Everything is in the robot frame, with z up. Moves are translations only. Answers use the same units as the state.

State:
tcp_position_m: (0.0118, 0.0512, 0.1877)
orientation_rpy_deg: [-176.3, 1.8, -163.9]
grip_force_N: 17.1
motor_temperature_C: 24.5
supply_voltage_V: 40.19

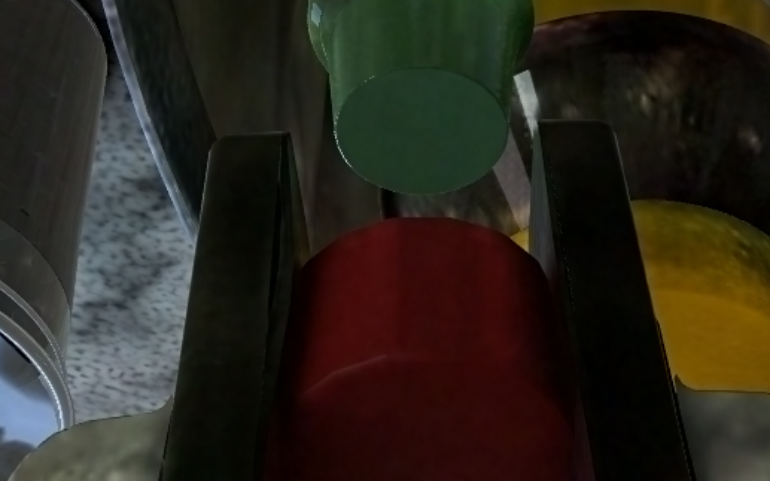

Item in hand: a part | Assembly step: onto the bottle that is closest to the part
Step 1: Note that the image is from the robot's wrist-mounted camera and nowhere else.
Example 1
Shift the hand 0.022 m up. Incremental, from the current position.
(0.0000, 0.0000, 0.0220)
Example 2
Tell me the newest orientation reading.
[-176.3, 1.8, -163.9]
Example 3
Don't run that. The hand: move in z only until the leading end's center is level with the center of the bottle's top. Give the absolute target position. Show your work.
Now at (0.0118, 0.0512, 0.1877)
Move by (0.0000, 0.0000, -0.0251)
x: 0.0118 + 0.0000 = 0.0118
y: 0.0512 + 0.0000 = 0.0512
z: 0.1877 - 0.0251 = 0.1626
So: (0.0118, 0.0512, 0.1626)
